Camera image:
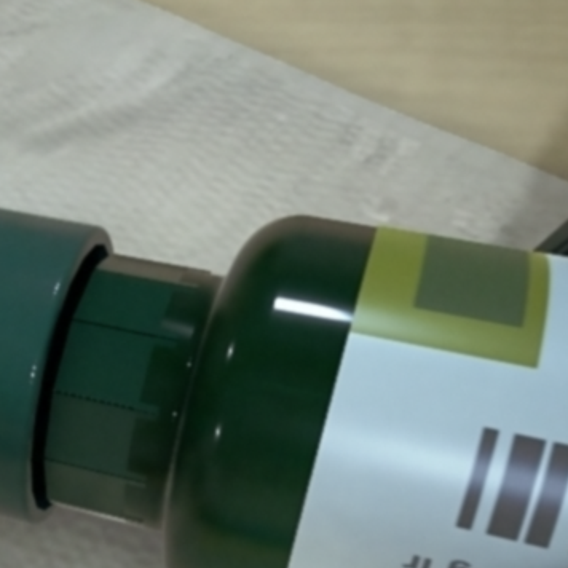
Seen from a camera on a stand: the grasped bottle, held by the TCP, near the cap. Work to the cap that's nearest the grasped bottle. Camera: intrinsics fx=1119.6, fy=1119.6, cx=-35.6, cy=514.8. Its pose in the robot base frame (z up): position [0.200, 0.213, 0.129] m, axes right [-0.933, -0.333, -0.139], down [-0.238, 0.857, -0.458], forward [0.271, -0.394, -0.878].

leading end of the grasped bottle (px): [85, 383]
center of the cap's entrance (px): [74, 380]
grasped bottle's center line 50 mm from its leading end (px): [495, 472]
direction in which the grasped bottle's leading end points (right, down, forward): [-0.93, -0.24, 0.28]
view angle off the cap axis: 78°
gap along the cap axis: 1.1 mm
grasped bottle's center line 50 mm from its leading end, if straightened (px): [495, 470]
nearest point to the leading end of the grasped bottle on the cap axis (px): [82, 382]
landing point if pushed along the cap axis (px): [77, 381]

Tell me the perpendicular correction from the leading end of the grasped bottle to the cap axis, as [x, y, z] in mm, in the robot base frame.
[0.0, 1.2, 1.9]

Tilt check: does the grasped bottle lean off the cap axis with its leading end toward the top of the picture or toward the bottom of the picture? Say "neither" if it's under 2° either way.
neither

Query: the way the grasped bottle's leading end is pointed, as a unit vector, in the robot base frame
[1.00, -0.01, -0.01]

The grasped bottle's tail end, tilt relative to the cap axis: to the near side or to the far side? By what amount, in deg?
near side, 1°

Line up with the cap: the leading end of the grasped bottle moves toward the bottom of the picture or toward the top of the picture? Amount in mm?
up, 0.1 mm

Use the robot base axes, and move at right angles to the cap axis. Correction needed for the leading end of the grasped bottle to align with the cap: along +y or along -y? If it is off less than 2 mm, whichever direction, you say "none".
none
